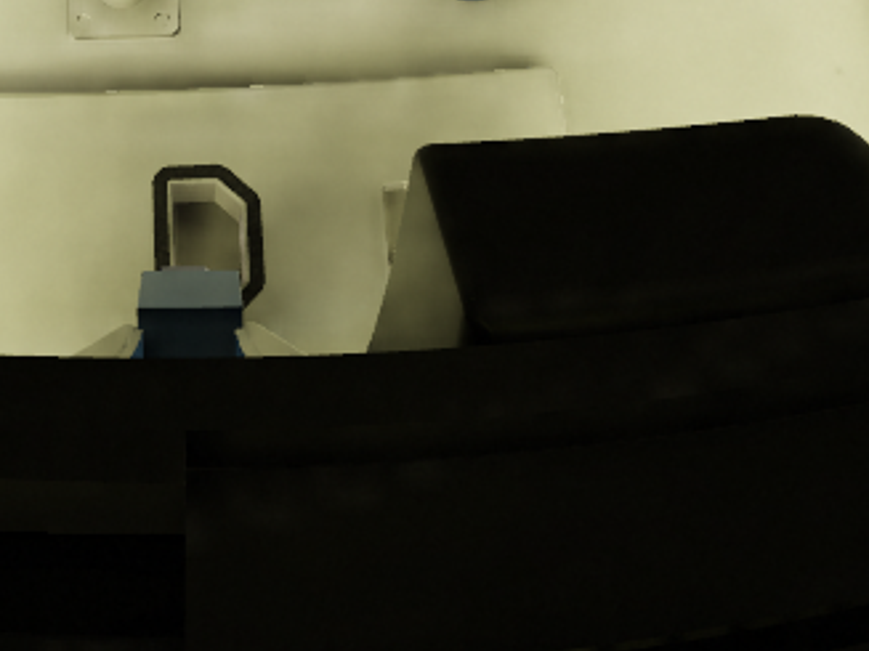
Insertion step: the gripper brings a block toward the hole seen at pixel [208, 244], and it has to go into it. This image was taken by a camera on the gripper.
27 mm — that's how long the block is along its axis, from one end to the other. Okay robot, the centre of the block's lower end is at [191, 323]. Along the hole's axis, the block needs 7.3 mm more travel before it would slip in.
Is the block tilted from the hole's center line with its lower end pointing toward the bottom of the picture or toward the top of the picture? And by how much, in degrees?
up, 26°

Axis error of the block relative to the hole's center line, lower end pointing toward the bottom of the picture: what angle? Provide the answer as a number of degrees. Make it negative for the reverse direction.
-26

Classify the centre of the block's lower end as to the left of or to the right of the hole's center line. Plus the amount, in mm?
left, 2.5 mm

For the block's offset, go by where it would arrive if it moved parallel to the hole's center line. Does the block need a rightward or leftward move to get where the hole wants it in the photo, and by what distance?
Rightward, 2.5 mm

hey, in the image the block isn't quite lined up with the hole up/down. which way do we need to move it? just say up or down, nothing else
up

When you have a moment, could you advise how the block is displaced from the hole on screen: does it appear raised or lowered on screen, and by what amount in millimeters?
Lowered, 12.9 mm

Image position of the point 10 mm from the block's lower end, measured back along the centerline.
[191, 346]

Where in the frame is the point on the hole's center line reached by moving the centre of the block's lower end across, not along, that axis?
[209, 233]

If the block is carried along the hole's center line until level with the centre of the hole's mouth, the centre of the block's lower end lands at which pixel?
[191, 331]

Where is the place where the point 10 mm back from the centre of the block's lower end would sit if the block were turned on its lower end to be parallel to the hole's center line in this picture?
[191, 312]
